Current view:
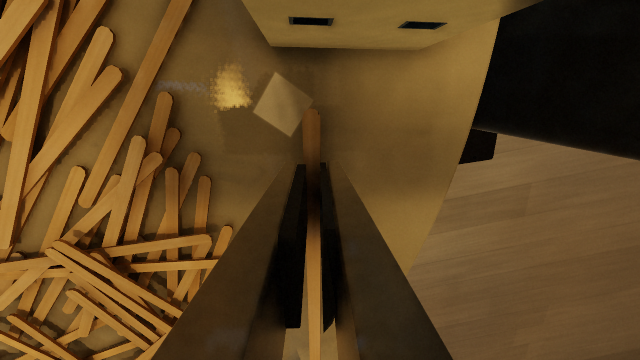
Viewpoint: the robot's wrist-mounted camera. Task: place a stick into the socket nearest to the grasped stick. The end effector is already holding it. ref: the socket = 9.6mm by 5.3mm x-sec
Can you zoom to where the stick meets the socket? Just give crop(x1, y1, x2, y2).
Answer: crop(200, 0, 460, 260)
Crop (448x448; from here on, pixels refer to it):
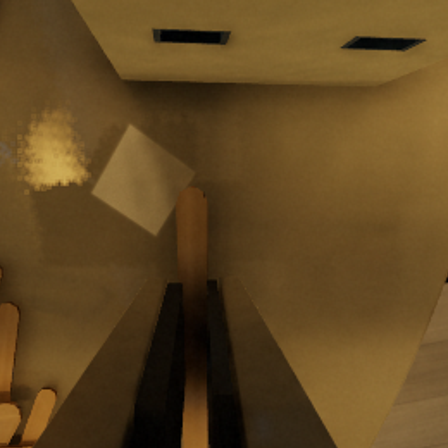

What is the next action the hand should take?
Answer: Twist the stick 15° clockwise, as seen from its rear end. Then slide it straight in.

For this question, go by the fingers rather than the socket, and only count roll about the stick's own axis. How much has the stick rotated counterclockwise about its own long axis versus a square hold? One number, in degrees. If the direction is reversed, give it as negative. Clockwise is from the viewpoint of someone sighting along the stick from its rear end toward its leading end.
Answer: +12
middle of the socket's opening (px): [191, 37]
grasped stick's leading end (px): [191, 186]
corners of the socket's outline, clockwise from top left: [159, 30], [223, 32], [220, 43], [160, 41]
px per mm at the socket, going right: 6.5
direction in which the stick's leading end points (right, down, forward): [0.00, -0.93, -0.38]
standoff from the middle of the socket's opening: 21.9 mm
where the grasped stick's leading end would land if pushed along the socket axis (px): [190, 37]
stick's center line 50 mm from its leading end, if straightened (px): [192, 417]
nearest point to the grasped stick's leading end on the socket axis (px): [191, 186]
